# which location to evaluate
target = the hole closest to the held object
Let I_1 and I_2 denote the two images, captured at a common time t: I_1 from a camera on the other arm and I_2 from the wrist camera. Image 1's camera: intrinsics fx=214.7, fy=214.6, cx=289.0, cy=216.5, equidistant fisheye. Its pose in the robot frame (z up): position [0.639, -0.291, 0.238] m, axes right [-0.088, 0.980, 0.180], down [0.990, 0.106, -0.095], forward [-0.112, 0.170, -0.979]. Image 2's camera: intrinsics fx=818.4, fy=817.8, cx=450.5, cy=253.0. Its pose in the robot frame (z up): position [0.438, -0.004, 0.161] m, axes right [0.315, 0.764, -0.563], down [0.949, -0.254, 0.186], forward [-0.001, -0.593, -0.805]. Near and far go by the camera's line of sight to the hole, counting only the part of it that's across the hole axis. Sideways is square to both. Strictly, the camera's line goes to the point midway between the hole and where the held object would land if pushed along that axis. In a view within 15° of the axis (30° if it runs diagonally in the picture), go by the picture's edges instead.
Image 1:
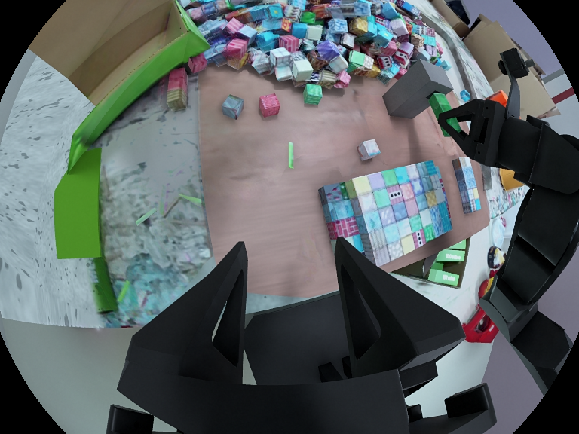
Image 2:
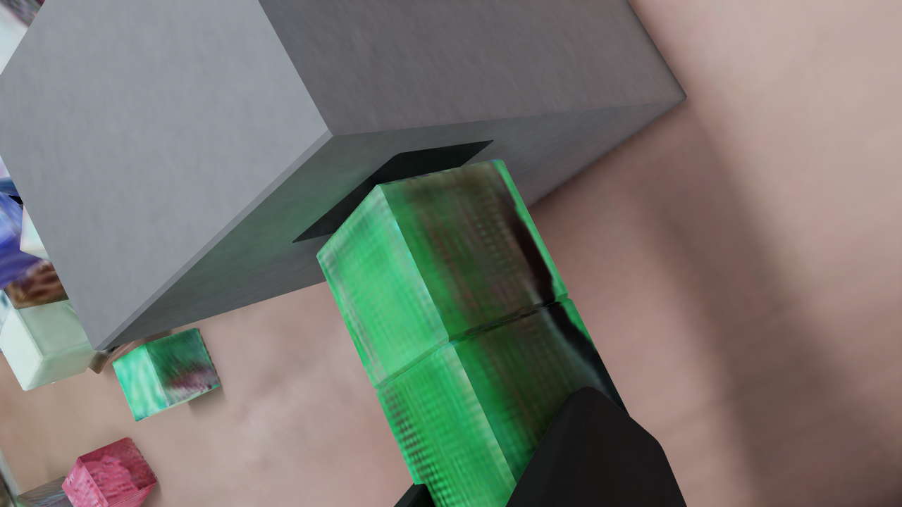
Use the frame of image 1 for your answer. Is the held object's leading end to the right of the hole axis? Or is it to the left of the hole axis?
right
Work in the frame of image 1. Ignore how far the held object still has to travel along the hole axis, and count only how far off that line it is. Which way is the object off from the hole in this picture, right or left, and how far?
Right, 1 mm
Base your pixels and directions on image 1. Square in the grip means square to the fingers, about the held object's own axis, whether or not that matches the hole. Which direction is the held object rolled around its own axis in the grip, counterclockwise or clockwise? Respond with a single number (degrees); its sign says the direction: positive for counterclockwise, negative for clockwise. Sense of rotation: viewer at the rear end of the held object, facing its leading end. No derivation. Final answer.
18
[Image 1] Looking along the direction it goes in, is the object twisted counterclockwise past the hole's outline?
Yes.
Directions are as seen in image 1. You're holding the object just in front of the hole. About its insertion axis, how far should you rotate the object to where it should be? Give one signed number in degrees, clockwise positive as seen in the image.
+17°
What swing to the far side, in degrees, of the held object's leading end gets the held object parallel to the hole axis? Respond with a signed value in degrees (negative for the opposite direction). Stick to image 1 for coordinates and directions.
-4
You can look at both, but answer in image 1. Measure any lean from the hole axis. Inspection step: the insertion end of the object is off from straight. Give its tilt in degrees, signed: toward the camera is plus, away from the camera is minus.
-4°
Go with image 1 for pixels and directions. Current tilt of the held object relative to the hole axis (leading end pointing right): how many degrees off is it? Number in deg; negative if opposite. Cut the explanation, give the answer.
-4
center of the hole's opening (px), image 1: (434, 95)
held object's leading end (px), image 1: (436, 97)
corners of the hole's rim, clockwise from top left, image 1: (425, 97), (435, 90), (444, 93), (434, 100)
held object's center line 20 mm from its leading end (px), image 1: (441, 108)
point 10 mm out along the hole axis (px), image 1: (437, 101)
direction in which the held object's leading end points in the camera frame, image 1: [-0.14, -0.98, 0.16]
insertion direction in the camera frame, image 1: [-0.14, -0.99, 0.07]
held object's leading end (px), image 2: (406, 206)
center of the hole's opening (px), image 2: (394, 190)
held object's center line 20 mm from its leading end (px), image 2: (471, 344)
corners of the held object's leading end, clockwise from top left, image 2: (374, 183), (503, 155), (431, 223), (313, 254)
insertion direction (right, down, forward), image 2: [-0.48, -0.87, 0.14]
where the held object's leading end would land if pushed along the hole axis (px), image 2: (396, 187)
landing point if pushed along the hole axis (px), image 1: (435, 95)
